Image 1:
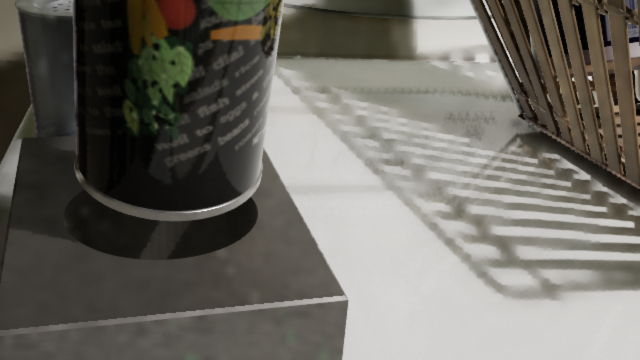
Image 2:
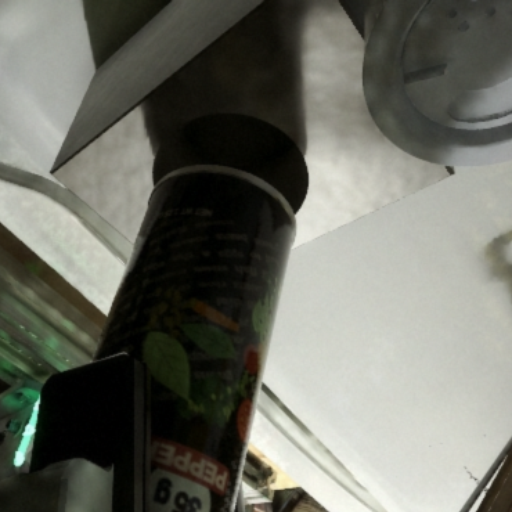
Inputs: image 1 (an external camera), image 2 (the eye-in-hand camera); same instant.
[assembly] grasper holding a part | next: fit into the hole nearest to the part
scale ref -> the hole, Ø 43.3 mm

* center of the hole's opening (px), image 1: [163, 210]
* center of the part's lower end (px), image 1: [170, 165]
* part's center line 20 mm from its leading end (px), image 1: [175, 85]
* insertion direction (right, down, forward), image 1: [-0.07, 0.90, 0.42]
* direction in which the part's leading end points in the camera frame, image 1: [-0.16, 0.82, 0.55]
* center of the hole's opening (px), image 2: [228, 183]
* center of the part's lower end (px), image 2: [221, 218]
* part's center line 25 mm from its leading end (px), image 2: [199, 295]
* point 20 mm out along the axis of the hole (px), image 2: [220, 232]
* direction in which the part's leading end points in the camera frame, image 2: [0.27, -0.85, 0.45]
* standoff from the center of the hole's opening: 12.0 mm
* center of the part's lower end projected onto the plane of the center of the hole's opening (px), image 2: [226, 190]
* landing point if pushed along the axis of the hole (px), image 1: [170, 214]

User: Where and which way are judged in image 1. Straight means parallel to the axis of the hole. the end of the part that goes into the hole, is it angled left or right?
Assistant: left

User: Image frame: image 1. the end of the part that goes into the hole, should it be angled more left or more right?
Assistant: right

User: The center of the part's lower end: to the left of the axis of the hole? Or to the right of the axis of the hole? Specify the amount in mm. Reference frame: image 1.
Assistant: 1.7 mm right

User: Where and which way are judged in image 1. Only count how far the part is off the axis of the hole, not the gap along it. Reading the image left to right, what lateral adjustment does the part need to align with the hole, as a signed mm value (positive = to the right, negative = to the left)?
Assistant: -1.7 mm

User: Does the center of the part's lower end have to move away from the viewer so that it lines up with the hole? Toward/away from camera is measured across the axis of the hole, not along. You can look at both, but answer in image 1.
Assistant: yes

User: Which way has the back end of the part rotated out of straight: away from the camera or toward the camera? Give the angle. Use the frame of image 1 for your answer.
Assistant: Toward the camera, 10°

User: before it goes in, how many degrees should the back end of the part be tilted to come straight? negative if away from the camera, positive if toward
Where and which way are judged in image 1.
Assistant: -10°

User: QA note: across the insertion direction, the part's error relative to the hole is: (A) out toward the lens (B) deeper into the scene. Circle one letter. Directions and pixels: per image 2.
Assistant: B

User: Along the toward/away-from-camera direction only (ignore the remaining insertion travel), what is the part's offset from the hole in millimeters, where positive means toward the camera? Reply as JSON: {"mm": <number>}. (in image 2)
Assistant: {"mm": -2.5}

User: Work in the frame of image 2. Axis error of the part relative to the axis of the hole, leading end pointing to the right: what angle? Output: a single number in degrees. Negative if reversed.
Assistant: 5

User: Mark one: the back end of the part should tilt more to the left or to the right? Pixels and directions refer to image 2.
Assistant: right
